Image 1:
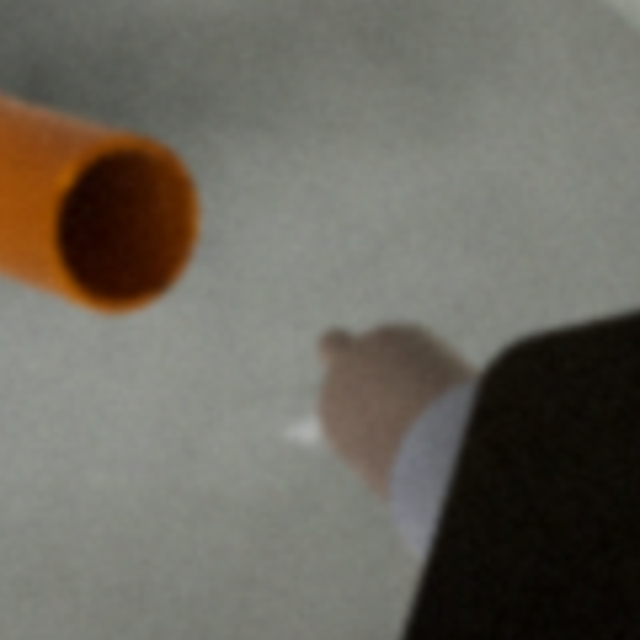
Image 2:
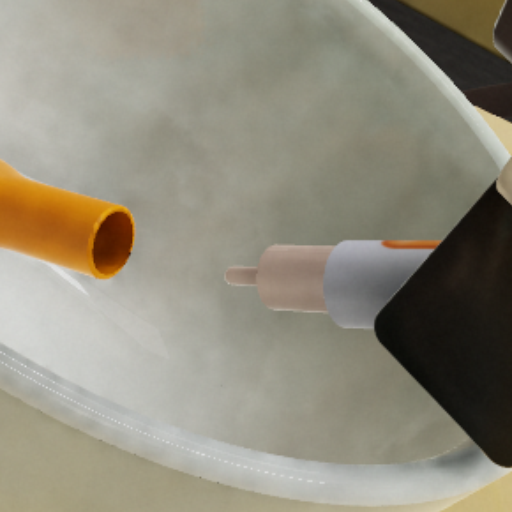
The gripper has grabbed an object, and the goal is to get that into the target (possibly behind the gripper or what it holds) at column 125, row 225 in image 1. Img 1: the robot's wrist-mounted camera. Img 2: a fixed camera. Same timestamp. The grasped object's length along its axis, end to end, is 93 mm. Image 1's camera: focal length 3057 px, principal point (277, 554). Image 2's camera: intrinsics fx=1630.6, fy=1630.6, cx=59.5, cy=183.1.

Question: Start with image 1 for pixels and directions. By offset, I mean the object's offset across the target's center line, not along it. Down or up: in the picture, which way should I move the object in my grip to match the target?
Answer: up
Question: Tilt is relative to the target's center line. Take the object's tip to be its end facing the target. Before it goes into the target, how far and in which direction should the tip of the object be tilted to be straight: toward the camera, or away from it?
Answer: 5.2° toward the camera
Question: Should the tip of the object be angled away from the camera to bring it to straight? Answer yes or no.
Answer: no
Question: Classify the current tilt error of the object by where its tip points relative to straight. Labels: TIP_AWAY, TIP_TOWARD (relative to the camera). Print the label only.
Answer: TIP_AWAY
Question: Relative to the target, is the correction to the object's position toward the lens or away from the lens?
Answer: Toward the lens
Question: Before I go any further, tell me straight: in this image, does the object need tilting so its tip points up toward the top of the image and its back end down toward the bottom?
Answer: No
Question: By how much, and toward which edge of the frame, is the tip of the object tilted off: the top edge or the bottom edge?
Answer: 12.7° toward the top edge
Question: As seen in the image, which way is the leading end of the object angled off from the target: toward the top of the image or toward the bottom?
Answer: top
